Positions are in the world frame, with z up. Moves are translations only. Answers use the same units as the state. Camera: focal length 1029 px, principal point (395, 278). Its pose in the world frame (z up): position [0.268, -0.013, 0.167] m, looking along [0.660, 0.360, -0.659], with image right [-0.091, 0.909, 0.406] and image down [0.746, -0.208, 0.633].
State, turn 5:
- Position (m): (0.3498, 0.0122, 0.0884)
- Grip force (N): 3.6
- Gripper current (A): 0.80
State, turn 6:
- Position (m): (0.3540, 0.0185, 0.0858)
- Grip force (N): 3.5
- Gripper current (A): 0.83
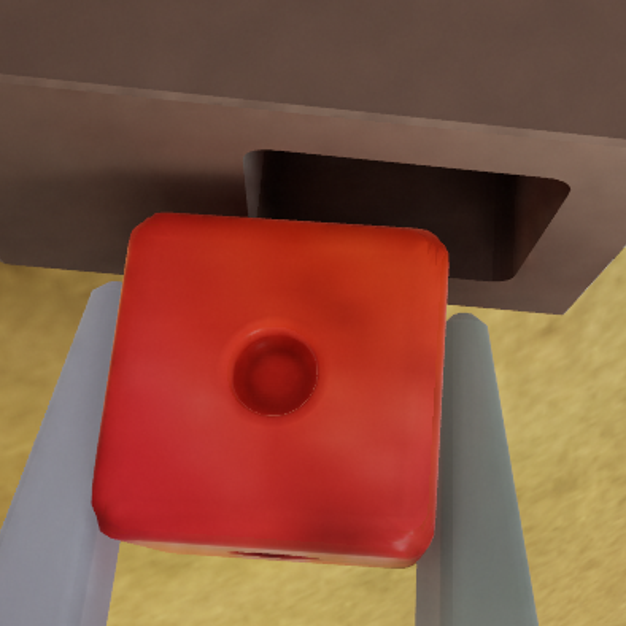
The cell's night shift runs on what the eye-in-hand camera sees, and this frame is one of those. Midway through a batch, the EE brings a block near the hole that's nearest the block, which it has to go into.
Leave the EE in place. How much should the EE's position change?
(0.0000, 0.0000, 0.0000)
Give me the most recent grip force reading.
3.5 N
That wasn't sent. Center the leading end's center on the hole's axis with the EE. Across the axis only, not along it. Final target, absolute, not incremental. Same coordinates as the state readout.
(0.3507, 0.0272, 0.0920)
